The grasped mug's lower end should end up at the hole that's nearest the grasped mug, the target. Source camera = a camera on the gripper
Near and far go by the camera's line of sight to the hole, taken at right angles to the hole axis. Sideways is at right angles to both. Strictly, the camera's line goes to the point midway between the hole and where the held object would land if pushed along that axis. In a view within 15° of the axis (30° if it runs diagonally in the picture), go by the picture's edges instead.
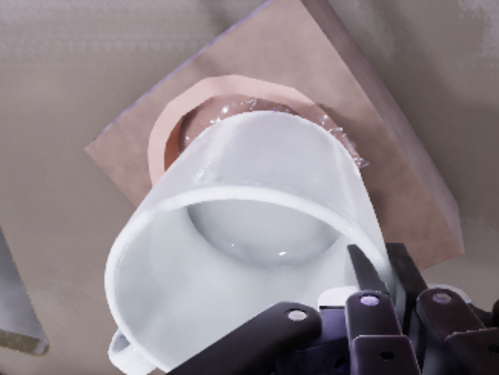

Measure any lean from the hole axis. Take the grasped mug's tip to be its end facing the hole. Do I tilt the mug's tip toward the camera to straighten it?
Yes.
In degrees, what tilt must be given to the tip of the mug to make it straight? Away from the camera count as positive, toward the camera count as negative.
-3°
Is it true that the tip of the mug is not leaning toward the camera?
Yes
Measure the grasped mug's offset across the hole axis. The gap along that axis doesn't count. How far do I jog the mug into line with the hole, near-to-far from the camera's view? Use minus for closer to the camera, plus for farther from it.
+9.6 mm
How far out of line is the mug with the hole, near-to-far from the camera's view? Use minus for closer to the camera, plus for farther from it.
-9.6 mm
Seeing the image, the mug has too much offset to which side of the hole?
The right
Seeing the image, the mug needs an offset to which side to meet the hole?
The left
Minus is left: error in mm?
9.7 mm
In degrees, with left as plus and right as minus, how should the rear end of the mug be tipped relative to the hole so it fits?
+6°
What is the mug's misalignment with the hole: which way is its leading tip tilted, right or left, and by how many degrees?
Left, 6 degrees
